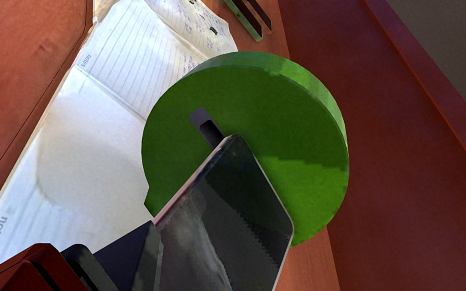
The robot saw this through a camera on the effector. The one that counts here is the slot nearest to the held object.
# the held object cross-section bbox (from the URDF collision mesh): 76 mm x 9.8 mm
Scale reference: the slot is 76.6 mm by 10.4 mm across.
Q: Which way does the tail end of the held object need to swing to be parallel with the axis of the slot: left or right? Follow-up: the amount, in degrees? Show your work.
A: Leading end at (263, 181)
50 mm back along its center line: (237, 229)
If it were straight, that would be at (249, 229)
The difference has a component of 11.8 px left
At about 1.92 px/mm, that's 11.8 / 1.92 = 6.1 mm
Its tail end leans asin(6.1 / 50) = 7° that way, so its leading end points right
=> Right, 7°
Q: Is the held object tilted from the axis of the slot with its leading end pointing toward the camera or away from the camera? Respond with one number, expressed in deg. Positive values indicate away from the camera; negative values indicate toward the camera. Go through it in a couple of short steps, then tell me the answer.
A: Leading end at (263, 181)
50 mm back along its center line: (237, 229)
If it were straight, that would be at (249, 229)
The difference has a component of 4.6 px away from the camera
At about 1.52 px/mm, that's 4.6 / 1.52 = 3.0 mm
Its tail end leans asin(3.0 / 50) = 3° that way, so its leading end points toward the camera
=> -3
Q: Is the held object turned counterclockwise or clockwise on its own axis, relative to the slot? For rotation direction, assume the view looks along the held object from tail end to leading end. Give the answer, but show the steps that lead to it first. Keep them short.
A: Across its leading end, its midline runs from (236, 136) to (288, 224)
Matched to the slot, that would run from (232, 138) to (292, 222)
So it's rolled about 6° clockwise
=> Clockwise
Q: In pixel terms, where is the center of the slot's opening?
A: (239, 169)
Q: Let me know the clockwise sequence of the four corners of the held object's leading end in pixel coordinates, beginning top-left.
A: (230, 139), (242, 133), (294, 222), (282, 226)
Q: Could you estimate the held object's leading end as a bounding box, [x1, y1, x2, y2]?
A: [230, 133, 294, 226]
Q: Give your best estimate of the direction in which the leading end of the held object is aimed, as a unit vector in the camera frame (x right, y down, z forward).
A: [0.34, -0.42, 0.84]
